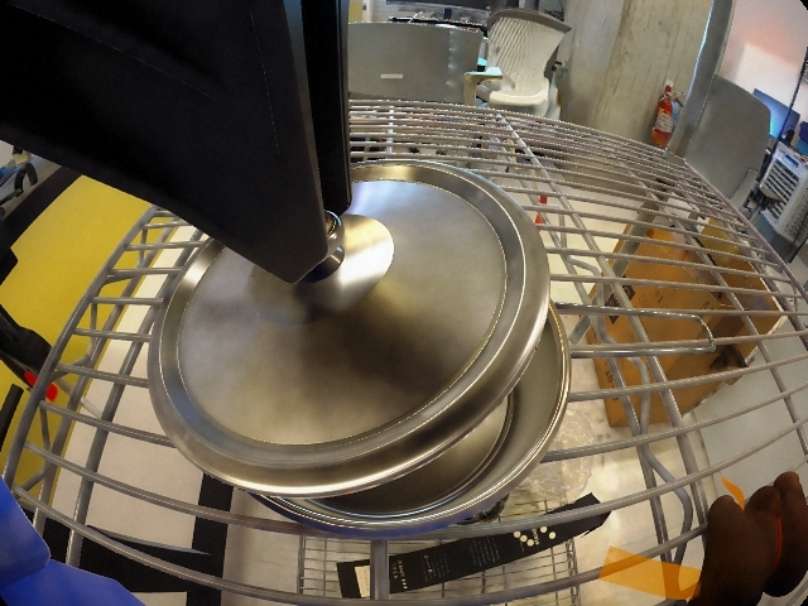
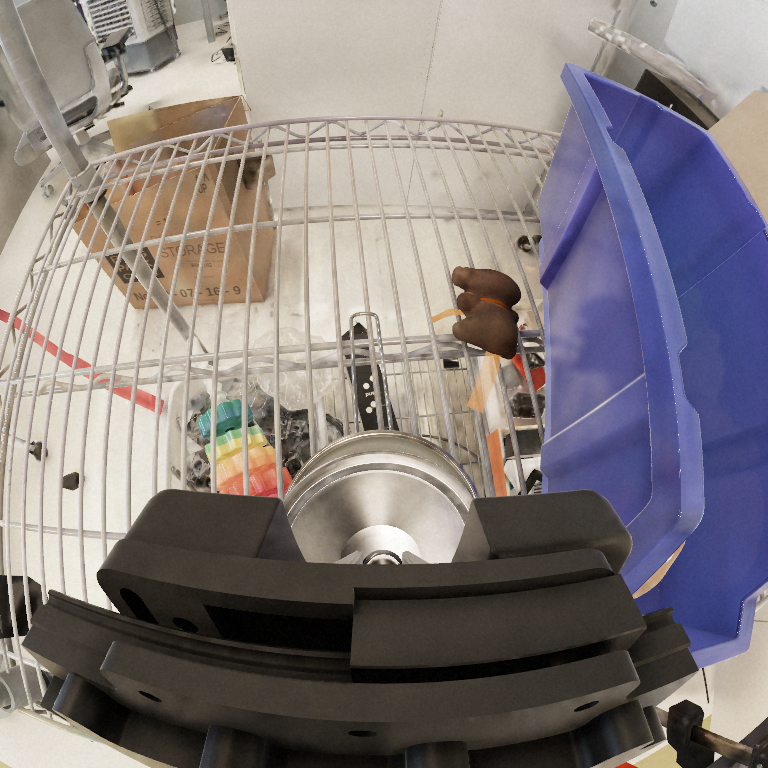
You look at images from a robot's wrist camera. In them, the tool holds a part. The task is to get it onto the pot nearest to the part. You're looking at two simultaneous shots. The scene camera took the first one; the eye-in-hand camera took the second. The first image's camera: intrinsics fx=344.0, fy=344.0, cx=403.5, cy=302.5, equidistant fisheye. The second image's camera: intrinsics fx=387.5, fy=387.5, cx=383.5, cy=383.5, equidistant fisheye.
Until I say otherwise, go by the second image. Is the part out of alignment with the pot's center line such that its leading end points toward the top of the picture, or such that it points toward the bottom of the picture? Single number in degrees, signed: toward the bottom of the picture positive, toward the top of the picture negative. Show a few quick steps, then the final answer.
Leading end at [379, 561]
10 mm back along its center line: [381, 568]
If it were straight, that would be at [380, 563]
The difference has a component of 5.3 px toward the bottom of the picture
At about 2.33 px/mm, that's 5.3 / 2.33 = 2.3 mm
Its rear end leans asin(2.3 / 10) = 13° that way, so its leading end points toward the top of the picture
So: -13
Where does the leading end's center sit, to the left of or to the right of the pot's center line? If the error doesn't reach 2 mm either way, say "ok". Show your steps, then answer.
Leading end at [379, 561], pot at [384, 531]
Gap along the axis ≈ 9.9 mm
Pushed straight on, it lands at [378, 559]
Its miss has a component of 6.1 px to the left
Scale that way ≈ 2.15 px/mm
Offset = 6.1 / 2.15 = 2.8 mm
So: Left
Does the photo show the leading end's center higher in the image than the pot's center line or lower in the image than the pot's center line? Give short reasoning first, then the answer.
Leading end at [379, 561], pot at [384, 531]
Gap along the axis ≈ 9.9 mm
Pushed straight on, it lands at [378, 559]
Its miss has a component of 27.8 px toward the bottom of the picture
Scale that way ≈ 2.09 px/mm
Offset = 27.8 / 2.09 = 13.3 mm
So: Lower
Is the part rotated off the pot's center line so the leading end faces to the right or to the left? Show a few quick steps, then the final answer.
Leading end at [379, 561]
10 mm back along its center line: [381, 568]
If it were straight, that would be at [380, 563]
The difference has a component of 1.2 px to the right
At about 2.42 px/mm, that's 1.2 / 2.42 = 0.5 mm
Its rear end leans asin(0.5 / 10) = 3° that way, so its leading end points to the left
So: Left
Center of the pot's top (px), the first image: [377, 318]
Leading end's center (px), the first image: [323, 275]
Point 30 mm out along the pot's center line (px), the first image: [377, 213]
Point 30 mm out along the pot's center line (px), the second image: [389, 532]
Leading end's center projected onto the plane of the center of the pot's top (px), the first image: [327, 304]
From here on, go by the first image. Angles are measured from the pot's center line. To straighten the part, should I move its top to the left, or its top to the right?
Top to the right
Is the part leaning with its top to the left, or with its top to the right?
Top to the left
